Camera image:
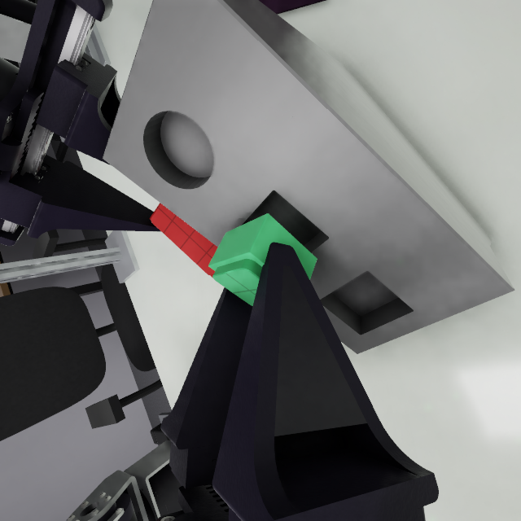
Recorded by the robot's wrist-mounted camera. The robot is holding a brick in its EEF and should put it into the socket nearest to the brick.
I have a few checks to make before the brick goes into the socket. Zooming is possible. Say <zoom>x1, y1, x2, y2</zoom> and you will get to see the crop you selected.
<zoom>190, 140, 370, 320</zoom>
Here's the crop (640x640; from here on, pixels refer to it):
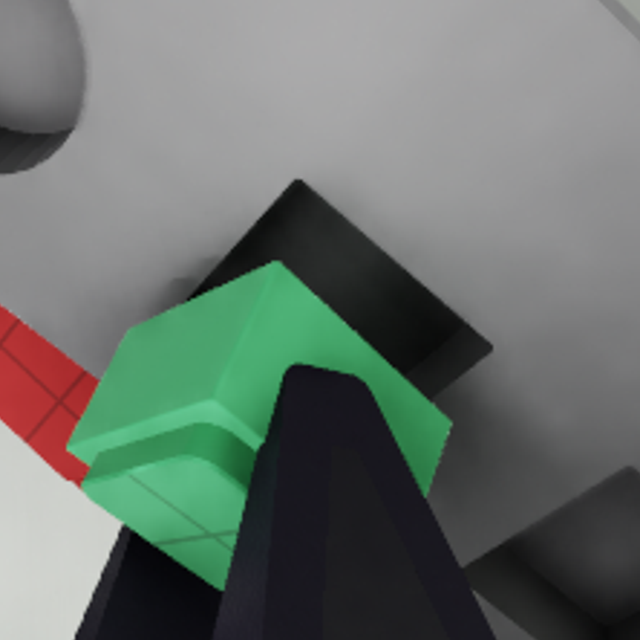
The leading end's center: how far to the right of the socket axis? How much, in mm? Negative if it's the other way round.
-2
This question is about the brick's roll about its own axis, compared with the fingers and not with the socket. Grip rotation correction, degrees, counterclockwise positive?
+10.4°
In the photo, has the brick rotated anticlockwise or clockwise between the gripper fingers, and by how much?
It has rotated 10.4° clockwise between the fingers.
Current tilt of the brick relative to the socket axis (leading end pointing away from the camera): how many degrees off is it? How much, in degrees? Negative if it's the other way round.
-20.9
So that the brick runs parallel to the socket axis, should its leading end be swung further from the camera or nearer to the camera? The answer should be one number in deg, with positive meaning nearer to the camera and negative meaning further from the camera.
-20.9
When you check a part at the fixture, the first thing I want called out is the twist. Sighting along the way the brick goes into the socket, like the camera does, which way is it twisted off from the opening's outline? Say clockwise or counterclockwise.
clockwise
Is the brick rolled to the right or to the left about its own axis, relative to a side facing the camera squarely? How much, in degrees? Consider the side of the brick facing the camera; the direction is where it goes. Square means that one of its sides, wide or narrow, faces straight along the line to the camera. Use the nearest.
30.2 degrees right
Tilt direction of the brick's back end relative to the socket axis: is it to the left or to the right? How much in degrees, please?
0.3 degrees left
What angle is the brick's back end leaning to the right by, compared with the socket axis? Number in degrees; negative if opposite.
-0.3
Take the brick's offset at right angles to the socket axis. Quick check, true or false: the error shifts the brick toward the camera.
True
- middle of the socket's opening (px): (316, 341)
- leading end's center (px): (283, 374)
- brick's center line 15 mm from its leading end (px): (241, 472)
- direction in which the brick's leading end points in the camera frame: [0.36, -0.81, 0.47]
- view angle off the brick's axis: 58.6 degrees
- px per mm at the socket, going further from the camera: 6.0
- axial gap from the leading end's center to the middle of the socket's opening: 10 mm
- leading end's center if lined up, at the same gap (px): (298, 385)
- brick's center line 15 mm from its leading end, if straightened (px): (252, 447)
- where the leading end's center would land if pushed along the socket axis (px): (302, 331)
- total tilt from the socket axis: 20.9 degrees
